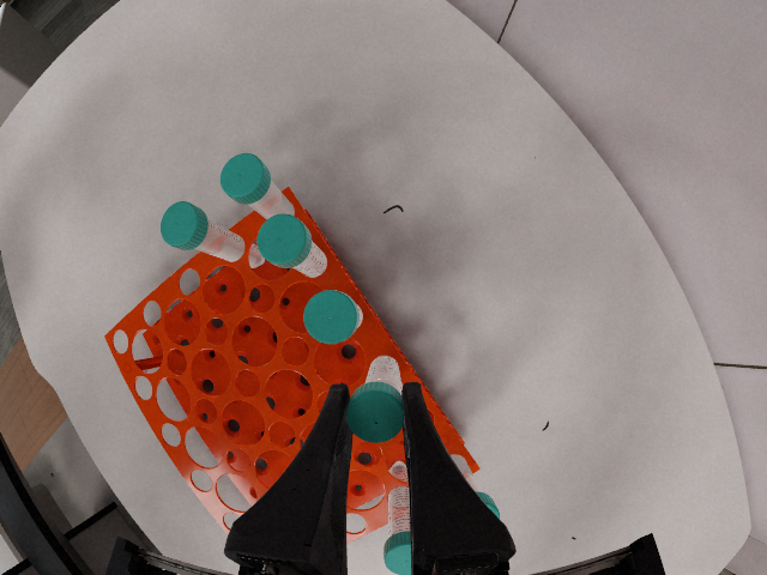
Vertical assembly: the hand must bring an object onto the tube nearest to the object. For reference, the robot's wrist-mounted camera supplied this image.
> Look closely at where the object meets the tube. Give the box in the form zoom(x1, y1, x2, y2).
zoom(320, 340, 440, 460)
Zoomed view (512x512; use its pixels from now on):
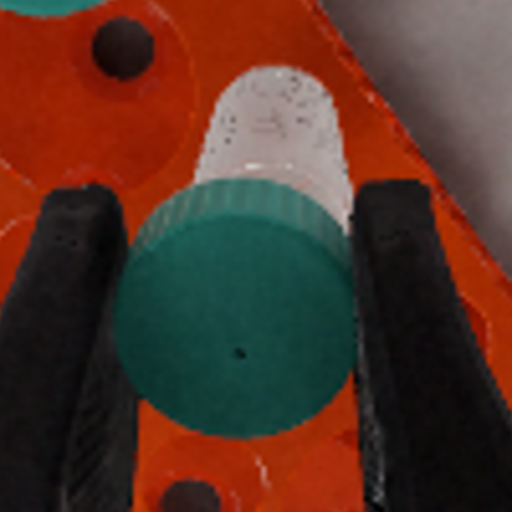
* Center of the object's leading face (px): (242, 287)
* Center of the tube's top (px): (268, 245)
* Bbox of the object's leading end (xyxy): [123, 174, 362, 395]
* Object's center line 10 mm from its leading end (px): (237, 329)
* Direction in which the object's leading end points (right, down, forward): [0.03, -0.02, 1.00]
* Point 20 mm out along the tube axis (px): (266, 305)
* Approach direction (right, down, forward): [0.01, 0.07, 1.00]
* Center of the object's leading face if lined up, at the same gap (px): (268, 251)
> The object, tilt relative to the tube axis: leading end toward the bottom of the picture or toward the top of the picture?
Up
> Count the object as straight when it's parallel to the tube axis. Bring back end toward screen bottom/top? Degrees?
Toward screen top, 6°
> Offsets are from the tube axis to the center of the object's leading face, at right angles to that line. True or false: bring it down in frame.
False
